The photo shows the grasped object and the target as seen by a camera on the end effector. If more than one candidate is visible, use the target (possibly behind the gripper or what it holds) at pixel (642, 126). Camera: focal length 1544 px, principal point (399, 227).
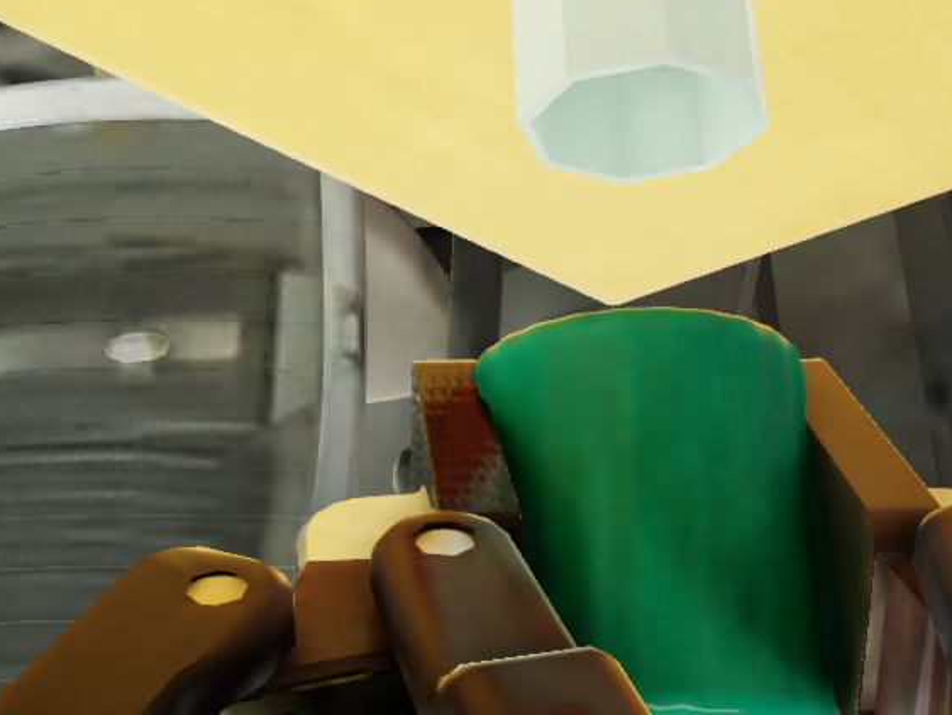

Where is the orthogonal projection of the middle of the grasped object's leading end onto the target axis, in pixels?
(664, 369)

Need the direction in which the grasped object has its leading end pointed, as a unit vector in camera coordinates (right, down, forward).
[0.00, -0.90, 0.43]

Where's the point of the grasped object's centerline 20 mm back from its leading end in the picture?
(646, 551)

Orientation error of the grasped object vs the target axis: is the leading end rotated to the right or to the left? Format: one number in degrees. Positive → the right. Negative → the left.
+1

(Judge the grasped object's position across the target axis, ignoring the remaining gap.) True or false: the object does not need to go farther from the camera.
False

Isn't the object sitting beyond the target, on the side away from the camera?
No

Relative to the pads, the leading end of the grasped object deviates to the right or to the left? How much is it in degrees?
right, 2°

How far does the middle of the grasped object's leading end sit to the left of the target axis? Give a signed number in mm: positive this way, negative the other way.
+3.3

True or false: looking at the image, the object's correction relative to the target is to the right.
True

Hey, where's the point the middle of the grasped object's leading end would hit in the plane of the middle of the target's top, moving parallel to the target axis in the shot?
(612, 118)

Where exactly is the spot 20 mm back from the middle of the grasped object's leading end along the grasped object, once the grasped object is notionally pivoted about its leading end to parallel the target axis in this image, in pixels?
(647, 551)

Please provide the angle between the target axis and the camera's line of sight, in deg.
61°

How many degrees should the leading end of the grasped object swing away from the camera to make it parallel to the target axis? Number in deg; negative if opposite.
+1

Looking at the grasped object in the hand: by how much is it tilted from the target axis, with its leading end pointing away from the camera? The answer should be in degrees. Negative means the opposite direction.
-1

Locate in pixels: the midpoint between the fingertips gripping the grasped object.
(611, 440)

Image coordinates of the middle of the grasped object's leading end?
(632, 363)

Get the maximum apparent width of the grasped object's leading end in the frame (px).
331 px

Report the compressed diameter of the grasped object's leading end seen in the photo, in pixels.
113 px
